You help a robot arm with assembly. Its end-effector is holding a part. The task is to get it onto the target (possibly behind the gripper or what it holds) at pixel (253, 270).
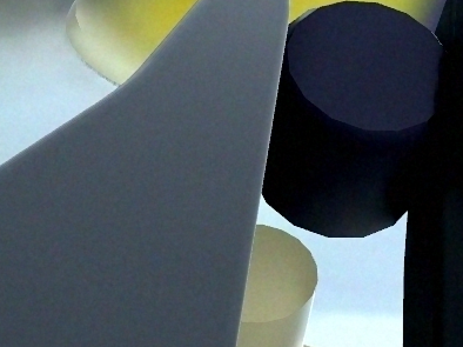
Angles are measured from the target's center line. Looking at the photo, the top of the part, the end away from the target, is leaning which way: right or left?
right

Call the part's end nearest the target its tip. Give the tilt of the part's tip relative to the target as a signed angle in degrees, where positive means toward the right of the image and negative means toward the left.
-4°

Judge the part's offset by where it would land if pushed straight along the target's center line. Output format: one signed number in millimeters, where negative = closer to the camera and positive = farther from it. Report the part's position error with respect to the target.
3.6

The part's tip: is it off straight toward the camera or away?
Away, by 13°.

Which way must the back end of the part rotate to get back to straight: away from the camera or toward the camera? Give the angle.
Away from the camera, 13°

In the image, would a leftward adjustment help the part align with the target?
Yes
